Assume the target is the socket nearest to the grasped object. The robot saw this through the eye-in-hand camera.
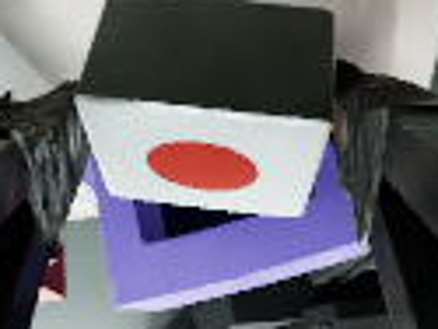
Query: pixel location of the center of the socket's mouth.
(215, 175)
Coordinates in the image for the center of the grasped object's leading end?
(211, 162)
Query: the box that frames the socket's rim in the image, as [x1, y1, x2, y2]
[123, 103, 315, 246]
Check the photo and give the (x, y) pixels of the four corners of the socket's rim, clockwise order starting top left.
(123, 154), (286, 103), (315, 197), (142, 246)
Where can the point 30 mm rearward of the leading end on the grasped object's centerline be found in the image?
(206, 74)
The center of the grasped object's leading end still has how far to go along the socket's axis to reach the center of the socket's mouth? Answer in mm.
Hard to tell at this size: about 5 to 20 mm. A closer look would settle it.
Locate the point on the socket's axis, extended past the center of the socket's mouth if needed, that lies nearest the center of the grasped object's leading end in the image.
(202, 162)
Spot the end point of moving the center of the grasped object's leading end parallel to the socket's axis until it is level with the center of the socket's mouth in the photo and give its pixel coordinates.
(224, 175)
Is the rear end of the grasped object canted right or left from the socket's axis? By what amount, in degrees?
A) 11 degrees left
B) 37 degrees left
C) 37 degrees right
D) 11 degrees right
D
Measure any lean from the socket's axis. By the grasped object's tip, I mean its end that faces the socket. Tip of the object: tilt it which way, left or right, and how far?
11° to the right
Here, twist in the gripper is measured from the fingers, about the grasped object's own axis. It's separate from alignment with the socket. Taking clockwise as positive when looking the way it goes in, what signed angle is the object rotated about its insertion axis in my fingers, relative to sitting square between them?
8°
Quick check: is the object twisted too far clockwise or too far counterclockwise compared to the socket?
clockwise
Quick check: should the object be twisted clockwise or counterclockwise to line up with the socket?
counterclockwise
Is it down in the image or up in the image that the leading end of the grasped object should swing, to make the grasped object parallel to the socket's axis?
up
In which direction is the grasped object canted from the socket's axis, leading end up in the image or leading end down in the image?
down
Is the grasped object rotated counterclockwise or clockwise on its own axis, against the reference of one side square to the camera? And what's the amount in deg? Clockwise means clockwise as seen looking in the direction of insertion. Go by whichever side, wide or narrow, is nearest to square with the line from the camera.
clockwise, 11 degrees
